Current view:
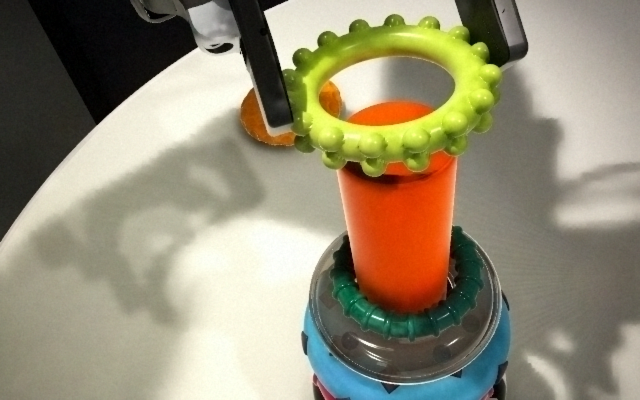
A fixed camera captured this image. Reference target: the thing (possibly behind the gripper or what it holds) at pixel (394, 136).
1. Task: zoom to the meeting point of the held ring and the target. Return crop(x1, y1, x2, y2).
crop(180, 0, 480, 300)
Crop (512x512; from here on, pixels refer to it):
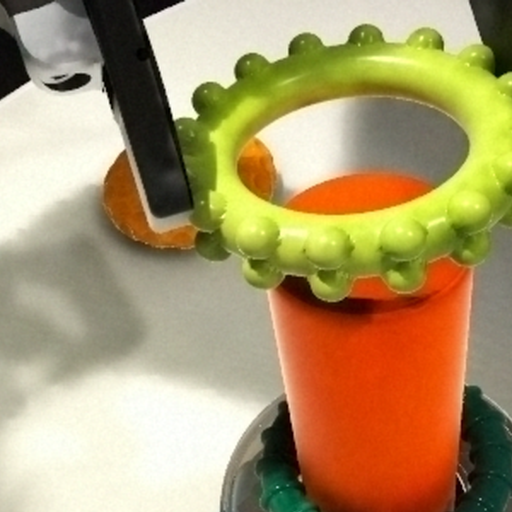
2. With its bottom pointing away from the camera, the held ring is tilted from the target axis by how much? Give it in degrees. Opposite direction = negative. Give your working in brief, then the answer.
If it were straight, the held ring would be seen about 51° from end-on
It's seen about 53° from end-on
Its upper end leans 53 - 51 = 2° farther from the camera, so its bottom points closer to the camera
Final answer: -2
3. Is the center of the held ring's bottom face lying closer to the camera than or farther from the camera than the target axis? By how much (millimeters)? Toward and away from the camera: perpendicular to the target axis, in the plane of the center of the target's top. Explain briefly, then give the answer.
Bottom at (353, 183), target at (365, 232)
Gap along the axis ≈ 8.4 mm
Pushed straight on, it lands at (355, 217)
Its miss has a component of 15.8 px farther from the camera
Scale that way ≈ 3.52 px/mm
Offset = 15.8 / 3.52 = 4.5 mm
Final answer: 4.5 mm farther
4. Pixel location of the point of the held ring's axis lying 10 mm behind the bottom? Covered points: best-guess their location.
(349, 138)
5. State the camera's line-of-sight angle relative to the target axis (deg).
48
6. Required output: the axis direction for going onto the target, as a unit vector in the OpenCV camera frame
[0.13, 0.66, 0.74]
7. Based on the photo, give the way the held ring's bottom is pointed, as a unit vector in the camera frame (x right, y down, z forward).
[0.15, 0.69, 0.71]
